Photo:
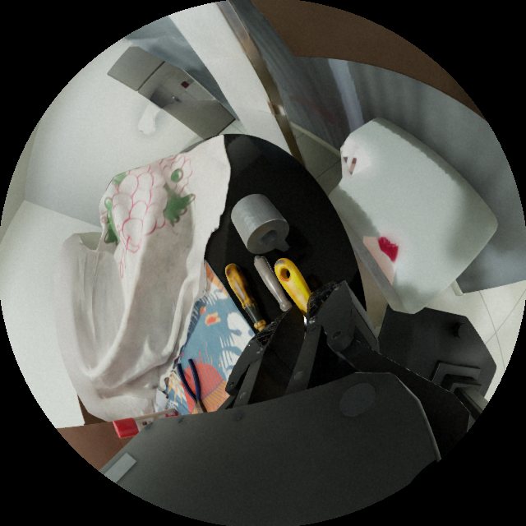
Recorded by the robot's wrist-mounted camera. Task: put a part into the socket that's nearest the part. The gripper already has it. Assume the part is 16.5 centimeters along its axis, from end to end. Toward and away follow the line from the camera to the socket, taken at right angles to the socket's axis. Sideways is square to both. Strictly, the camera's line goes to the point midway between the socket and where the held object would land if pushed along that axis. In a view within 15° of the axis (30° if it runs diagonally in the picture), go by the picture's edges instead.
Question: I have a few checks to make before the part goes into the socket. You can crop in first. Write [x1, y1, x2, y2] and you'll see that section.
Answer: [230, 200, 330, 300]
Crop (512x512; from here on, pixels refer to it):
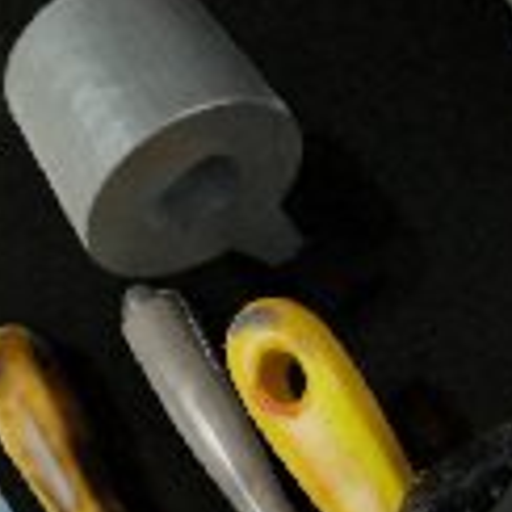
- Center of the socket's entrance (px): (197, 195)
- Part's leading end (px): (248, 306)
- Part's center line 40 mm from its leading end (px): (370, 496)
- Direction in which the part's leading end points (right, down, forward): [-0.47, -0.78, 0.41]

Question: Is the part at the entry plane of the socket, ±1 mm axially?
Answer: No
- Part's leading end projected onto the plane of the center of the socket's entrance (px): (184, 205)

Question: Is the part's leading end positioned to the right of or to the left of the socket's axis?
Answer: Left

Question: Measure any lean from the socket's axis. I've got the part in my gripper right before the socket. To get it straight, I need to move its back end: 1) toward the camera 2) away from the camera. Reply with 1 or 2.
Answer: 1

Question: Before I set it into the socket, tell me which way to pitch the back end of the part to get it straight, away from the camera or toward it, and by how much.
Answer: Toward the camera by 4°
